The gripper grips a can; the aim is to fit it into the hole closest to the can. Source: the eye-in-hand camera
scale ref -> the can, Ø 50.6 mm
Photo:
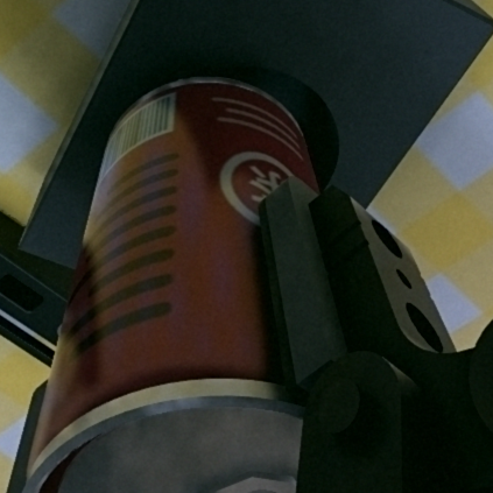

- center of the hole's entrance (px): (245, 152)
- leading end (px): (206, 164)
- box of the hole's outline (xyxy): [149, 66, 339, 229]
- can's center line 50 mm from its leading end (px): (209, 321)
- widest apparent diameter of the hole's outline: 189 px
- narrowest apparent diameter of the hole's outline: 161 px
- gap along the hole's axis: 1.24 cm
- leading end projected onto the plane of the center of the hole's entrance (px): (206, 138)
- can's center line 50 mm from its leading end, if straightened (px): (208, 322)
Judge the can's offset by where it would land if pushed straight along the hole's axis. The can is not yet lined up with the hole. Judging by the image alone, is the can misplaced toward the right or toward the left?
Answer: Toward the left
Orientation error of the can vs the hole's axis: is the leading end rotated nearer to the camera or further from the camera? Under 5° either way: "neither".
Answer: neither
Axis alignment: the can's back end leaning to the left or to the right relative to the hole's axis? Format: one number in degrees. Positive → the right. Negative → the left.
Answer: 0.3
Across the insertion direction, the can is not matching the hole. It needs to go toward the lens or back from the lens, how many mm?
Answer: Back from the lens, 5.2 mm.
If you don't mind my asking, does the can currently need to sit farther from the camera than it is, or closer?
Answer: farther
